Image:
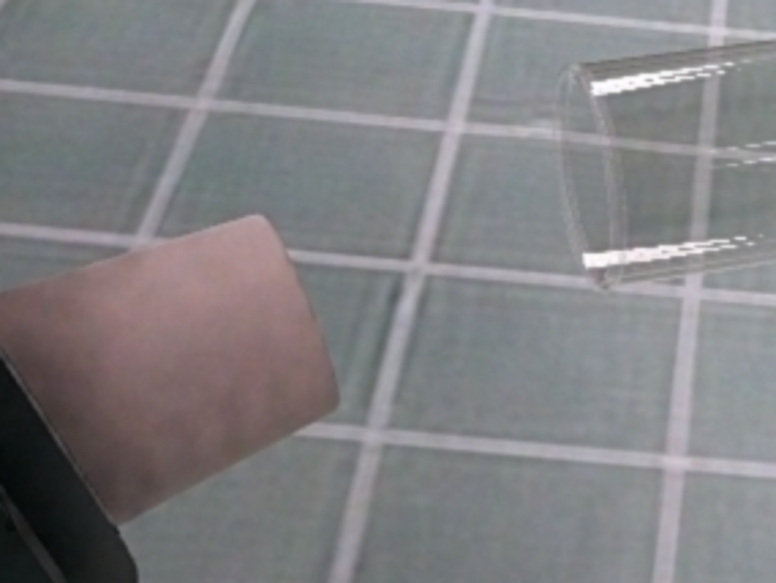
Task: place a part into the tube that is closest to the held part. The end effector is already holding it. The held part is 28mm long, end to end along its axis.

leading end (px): [301, 310]
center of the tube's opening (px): [581, 178]
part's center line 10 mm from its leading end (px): [167, 365]
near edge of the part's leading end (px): [314, 309]
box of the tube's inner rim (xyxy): [555, 79, 608, 277]
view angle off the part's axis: 84°
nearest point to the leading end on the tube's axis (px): [275, 223]
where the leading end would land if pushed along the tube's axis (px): [633, 257]
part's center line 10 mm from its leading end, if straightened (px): [159, 332]

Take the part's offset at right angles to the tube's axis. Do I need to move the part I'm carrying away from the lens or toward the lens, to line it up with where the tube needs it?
I need to move it away from the lens.

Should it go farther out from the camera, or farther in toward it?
Farther out from the camera, 13.8 mm.

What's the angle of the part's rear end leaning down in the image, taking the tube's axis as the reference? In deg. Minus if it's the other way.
14

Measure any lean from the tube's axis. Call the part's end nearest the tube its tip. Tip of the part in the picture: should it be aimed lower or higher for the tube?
lower

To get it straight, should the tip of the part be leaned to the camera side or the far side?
Lean it 2° to the camera side.
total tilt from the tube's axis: 14°
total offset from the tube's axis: 15.4 mm
